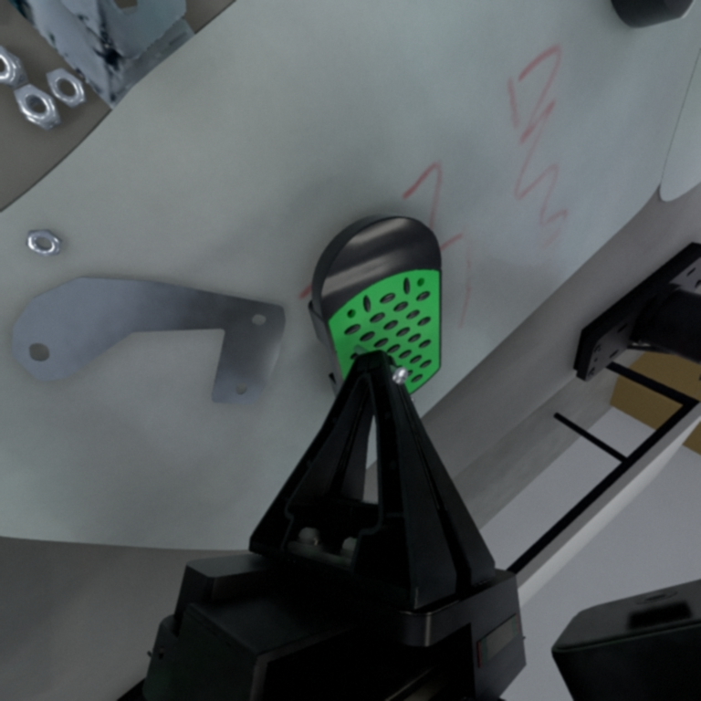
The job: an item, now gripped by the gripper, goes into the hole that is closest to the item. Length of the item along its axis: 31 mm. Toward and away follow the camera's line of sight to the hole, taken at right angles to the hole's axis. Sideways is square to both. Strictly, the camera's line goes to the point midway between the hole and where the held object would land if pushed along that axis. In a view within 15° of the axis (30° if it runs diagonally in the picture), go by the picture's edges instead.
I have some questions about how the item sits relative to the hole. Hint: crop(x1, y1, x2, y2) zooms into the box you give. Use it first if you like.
crop(300, 300, 420, 420)
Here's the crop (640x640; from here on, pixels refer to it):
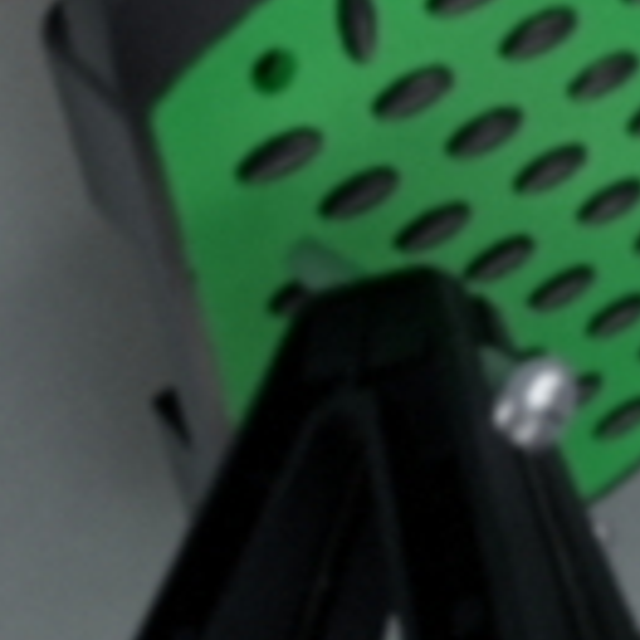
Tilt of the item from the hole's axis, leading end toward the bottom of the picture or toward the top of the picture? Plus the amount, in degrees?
Down, 7 degrees
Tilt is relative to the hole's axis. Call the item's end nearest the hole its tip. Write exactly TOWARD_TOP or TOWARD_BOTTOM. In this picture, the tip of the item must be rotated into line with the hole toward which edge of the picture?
TOWARD_TOP
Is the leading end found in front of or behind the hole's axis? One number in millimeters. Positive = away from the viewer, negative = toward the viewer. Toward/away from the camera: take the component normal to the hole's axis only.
+12.1
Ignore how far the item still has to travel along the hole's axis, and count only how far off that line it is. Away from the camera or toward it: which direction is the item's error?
Away from the camera.
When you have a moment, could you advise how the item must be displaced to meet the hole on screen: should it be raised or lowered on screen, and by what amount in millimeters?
Raised, 10.1 mm
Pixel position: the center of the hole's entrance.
(274, 71)
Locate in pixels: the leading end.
(302, 256)
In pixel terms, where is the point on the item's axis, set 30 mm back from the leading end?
(538, 409)
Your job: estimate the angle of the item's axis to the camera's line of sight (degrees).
43 degrees
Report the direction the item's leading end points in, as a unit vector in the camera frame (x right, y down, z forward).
[-0.55, -0.37, 0.74]
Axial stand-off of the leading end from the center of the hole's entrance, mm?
4.5 mm
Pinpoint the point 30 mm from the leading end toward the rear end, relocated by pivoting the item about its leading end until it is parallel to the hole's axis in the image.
(506, 452)
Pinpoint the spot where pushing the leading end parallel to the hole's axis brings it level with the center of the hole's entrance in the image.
(277, 232)
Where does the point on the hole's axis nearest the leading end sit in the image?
(301, 93)
